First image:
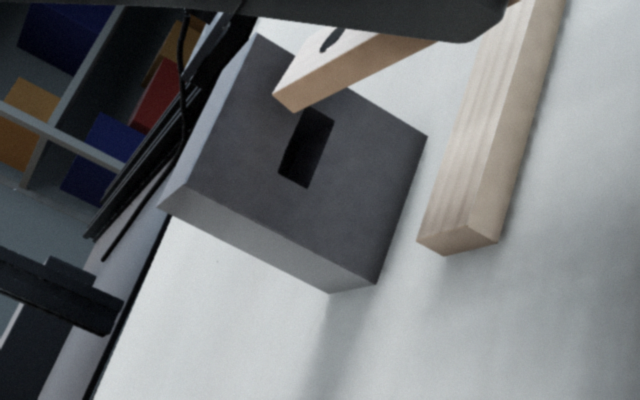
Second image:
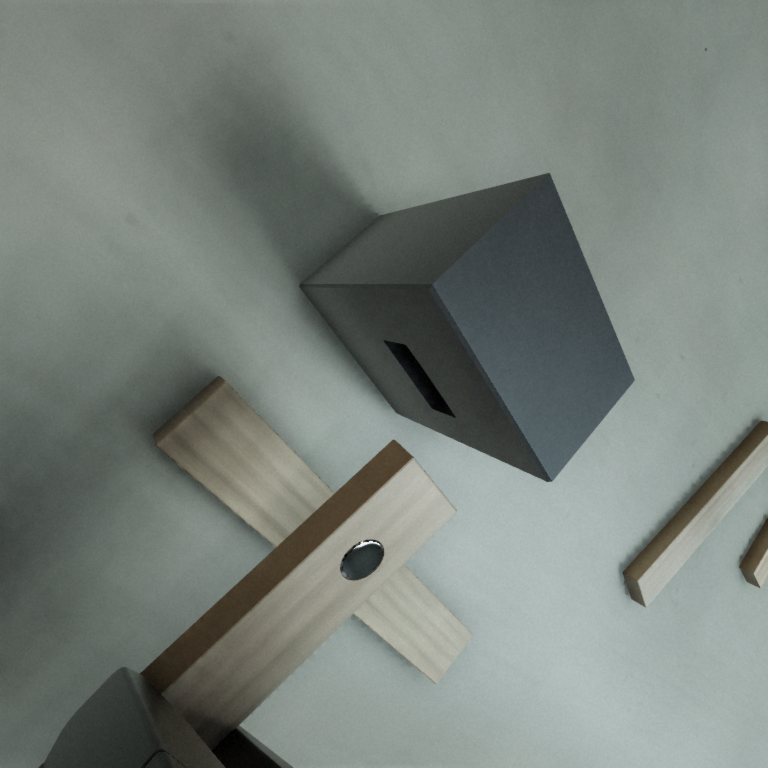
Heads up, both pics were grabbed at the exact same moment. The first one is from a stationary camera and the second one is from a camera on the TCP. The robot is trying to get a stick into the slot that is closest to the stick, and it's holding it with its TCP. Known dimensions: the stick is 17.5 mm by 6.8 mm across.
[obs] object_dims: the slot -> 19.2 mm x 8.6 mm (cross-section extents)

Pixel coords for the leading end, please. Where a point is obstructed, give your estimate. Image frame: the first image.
(300, 75)

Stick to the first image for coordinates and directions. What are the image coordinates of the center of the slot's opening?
(306, 146)

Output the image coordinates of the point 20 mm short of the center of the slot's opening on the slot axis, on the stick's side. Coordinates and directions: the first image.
(344, 121)

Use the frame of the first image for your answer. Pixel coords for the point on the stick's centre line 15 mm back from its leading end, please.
(338, 53)

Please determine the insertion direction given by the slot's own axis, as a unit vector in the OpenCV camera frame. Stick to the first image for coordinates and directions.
[-0.42, 0.20, 0.88]

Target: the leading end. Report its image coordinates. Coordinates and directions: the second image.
(427, 475)

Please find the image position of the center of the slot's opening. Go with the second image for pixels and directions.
(420, 379)

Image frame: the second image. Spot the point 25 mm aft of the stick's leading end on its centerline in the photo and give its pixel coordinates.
(318, 579)

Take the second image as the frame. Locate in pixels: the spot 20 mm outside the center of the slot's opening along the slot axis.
(347, 454)

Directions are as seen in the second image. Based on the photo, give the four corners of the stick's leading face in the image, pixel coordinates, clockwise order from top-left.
(393, 437), (414, 456), (458, 512), (437, 492)

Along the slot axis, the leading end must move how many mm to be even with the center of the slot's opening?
13.5 mm

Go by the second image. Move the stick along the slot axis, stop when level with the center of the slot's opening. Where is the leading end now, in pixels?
(476, 421)

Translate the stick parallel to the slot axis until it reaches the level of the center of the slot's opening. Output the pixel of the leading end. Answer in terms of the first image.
(277, 95)

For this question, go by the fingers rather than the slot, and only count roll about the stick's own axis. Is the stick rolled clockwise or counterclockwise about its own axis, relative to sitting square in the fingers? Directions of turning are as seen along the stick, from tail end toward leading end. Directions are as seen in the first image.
clockwise

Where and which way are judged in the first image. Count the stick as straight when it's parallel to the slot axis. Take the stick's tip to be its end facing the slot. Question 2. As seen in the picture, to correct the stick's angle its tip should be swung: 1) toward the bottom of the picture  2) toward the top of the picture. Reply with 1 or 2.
1

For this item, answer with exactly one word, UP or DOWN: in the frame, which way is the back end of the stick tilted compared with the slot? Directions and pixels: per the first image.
DOWN

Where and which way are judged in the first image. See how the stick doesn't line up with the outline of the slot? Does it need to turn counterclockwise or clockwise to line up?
counterclockwise

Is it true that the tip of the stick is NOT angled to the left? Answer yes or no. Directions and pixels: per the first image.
no

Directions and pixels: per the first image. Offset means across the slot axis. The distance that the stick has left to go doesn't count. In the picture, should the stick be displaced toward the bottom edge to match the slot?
Yes

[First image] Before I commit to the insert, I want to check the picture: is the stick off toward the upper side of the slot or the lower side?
It's off toward the upper side in the picture.

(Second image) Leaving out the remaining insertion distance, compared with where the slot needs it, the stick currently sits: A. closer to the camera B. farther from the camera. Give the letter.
A

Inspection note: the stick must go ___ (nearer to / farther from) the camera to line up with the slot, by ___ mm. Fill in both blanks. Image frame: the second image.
Farther from, 4.8 mm
